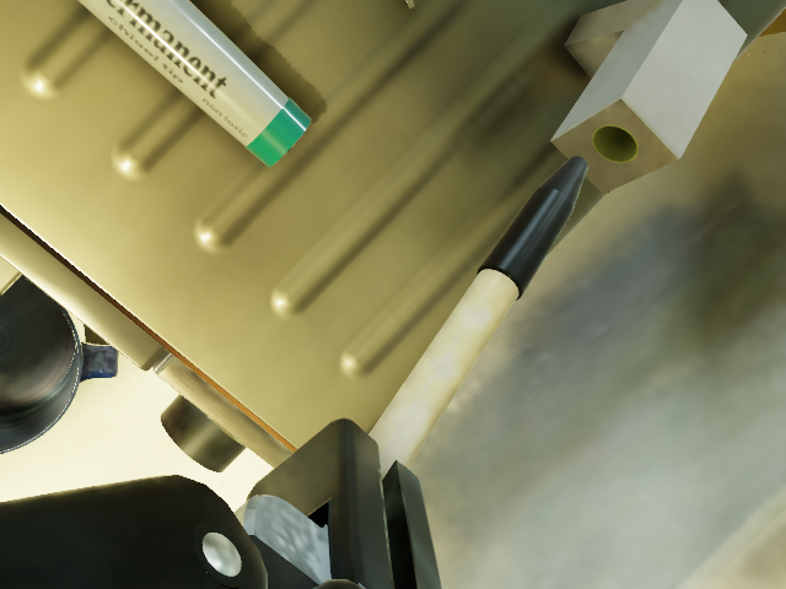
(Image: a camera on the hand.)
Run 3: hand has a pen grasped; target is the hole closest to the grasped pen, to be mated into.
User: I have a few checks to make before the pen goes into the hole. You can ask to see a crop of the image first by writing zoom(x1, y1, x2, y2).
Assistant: zoom(460, 20, 730, 290)
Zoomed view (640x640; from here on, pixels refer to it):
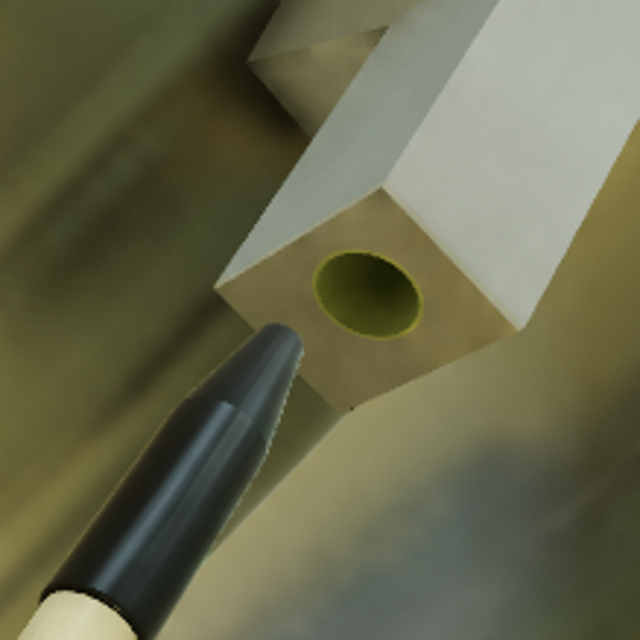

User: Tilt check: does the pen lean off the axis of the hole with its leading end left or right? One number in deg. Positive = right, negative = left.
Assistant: 1

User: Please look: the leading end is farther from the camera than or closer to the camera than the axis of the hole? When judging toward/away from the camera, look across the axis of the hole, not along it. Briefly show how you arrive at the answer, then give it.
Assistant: Leading end at [281, 340], hole at [367, 295]
Gap along the axis ≈ 15.9 mm
Pushed straight in, it lands at [357, 220]
Its miss has a component of 60.6 px closer to the camera
Scale that way ≈ 8.39 px/mm
Offset = 60.6 / 8.39 = 7.2 mm
So: Closer

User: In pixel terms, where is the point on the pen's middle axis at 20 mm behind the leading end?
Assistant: [173, 503]

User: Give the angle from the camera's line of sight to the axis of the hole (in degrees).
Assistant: 46

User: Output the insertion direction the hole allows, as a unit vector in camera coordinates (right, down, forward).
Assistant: [0.53, -0.74, 0.43]

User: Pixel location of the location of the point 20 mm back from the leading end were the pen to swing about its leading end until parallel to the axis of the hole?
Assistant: [175, 507]
